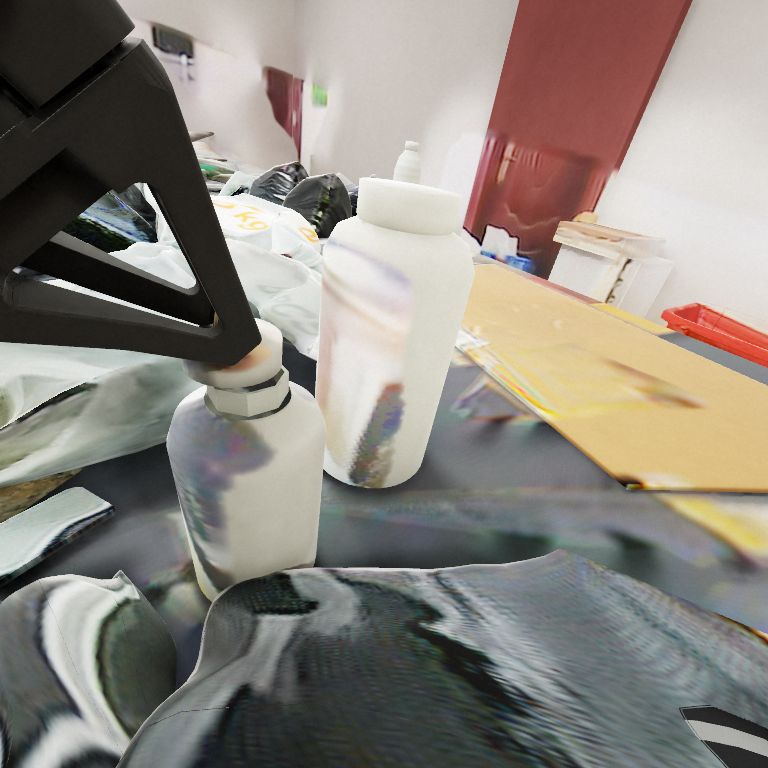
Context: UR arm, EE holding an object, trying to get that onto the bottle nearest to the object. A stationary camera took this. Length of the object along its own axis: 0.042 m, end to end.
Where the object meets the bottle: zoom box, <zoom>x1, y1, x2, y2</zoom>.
<zoom>130, 280, 310, 460</zoom>
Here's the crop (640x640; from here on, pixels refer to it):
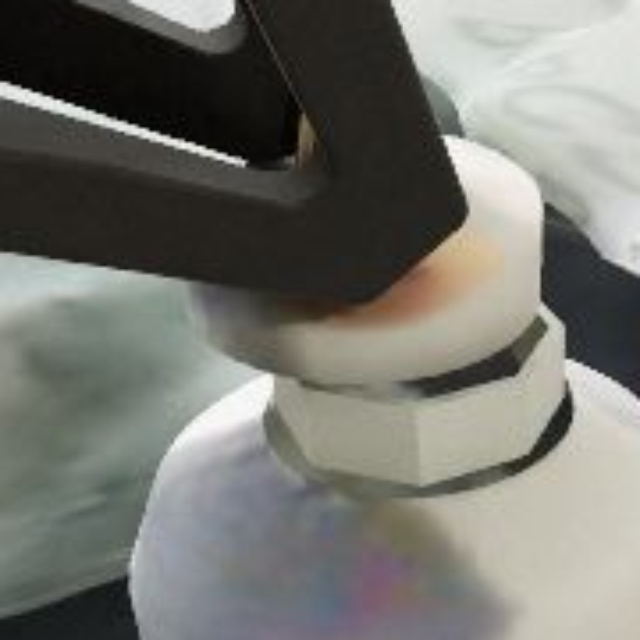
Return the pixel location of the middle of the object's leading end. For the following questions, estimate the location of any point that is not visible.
(370, 297)
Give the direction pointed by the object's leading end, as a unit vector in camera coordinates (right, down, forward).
[-0.17, 0.83, 0.54]
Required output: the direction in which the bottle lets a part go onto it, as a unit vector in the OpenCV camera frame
[-0.15, 0.83, 0.54]
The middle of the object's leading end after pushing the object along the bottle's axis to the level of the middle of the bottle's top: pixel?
(372, 310)
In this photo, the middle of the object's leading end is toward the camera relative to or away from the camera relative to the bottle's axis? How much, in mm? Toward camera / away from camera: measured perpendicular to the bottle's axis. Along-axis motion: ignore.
away, 4 mm
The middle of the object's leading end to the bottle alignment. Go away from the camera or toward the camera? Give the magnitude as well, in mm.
toward, 4 mm
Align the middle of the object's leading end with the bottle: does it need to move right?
yes
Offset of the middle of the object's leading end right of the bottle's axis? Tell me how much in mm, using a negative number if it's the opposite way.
-5
